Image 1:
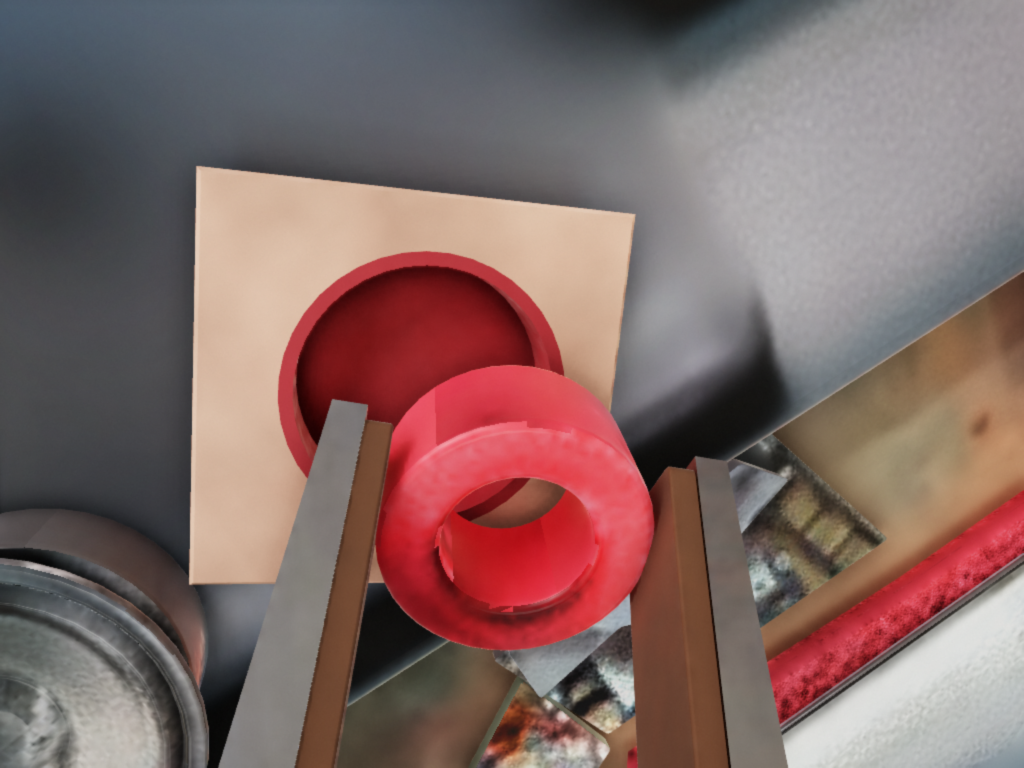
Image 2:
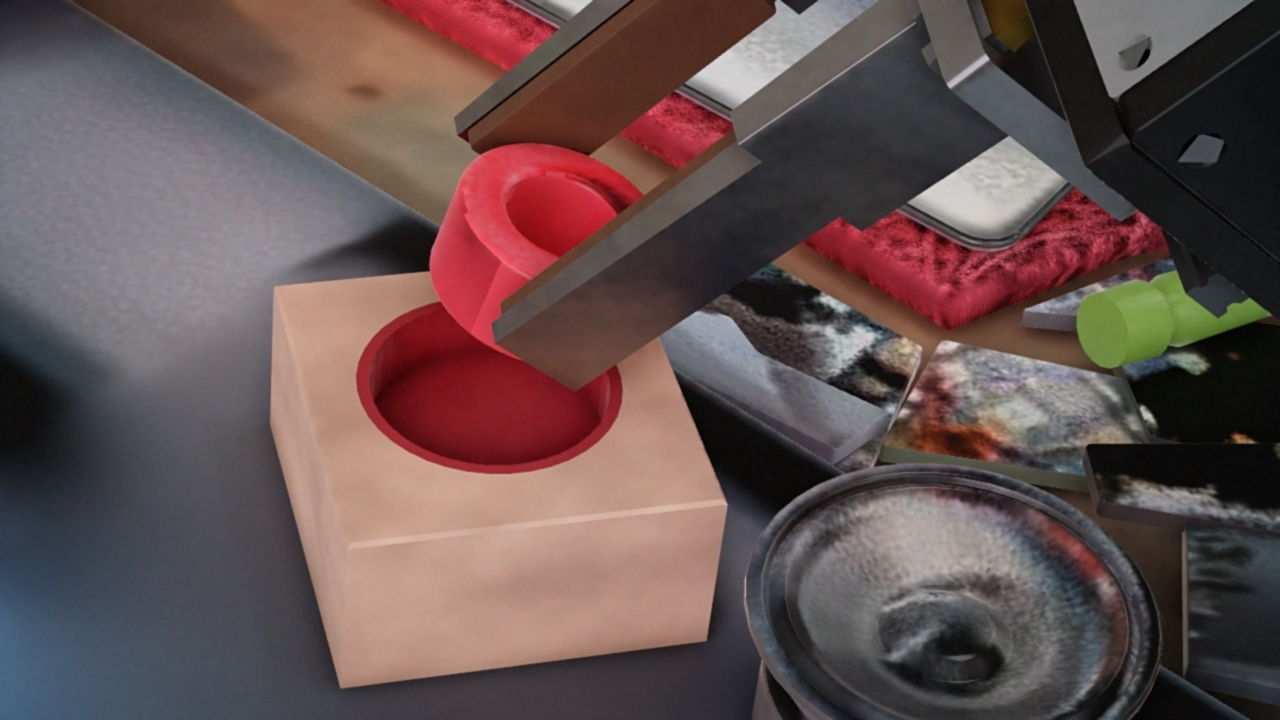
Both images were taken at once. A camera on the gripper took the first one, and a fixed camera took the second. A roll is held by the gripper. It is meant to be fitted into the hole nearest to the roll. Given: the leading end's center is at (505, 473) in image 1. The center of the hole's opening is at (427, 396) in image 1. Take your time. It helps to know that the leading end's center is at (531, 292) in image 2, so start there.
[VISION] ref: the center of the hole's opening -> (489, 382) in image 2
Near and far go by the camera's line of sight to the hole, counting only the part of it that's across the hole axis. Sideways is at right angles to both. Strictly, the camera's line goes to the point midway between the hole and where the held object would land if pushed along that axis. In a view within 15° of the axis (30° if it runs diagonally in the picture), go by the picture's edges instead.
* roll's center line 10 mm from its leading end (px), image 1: (513, 519)
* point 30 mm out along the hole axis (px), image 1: (462, 468)
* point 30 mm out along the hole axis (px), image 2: (504, 216)
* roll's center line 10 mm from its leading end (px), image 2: (553, 242)
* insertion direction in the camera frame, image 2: [-0.09, 0.75, 0.65]
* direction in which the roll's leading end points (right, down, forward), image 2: [-0.33, 0.69, 0.64]
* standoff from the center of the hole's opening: 7.6 mm
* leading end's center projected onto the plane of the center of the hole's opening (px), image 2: (527, 333)
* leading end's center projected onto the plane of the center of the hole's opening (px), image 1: (493, 455)
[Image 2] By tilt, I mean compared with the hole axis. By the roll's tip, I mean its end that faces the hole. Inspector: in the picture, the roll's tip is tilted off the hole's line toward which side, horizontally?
Left
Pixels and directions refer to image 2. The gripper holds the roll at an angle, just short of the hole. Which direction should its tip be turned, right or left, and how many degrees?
Right, 14 degrees
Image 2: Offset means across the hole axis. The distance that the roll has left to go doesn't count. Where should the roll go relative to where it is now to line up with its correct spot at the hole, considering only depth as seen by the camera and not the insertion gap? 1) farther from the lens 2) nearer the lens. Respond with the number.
2
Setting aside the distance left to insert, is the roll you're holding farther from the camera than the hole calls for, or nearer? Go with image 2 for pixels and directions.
Farther
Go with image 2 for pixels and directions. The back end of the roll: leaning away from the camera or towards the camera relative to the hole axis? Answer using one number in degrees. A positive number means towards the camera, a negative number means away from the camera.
1
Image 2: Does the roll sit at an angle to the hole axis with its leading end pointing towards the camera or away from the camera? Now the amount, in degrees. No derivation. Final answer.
1 degree away
